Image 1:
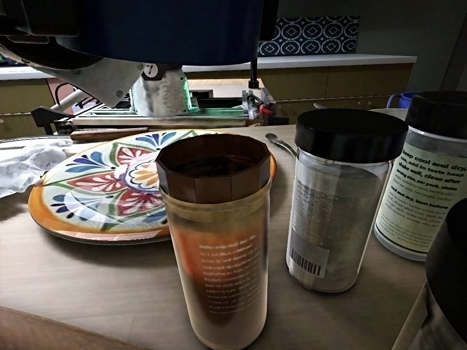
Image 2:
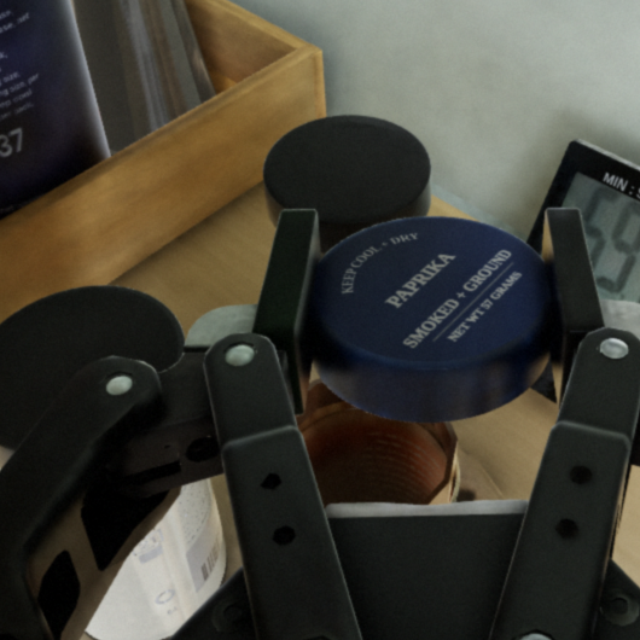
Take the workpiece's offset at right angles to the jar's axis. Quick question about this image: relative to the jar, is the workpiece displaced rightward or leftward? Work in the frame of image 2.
It's displaced rightward.
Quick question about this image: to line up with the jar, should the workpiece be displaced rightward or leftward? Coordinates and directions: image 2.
It should be displaced leftward.
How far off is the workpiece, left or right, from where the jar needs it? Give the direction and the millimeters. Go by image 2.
15.3 mm right
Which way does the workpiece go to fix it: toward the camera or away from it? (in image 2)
Toward the camera, 1.6 mm.
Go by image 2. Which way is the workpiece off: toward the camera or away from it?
Away from the camera, 1.6 mm.
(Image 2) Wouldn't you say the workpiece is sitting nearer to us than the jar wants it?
No
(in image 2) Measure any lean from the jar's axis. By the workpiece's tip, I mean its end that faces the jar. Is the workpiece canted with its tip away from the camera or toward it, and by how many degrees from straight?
Tip toward the camera, 10°
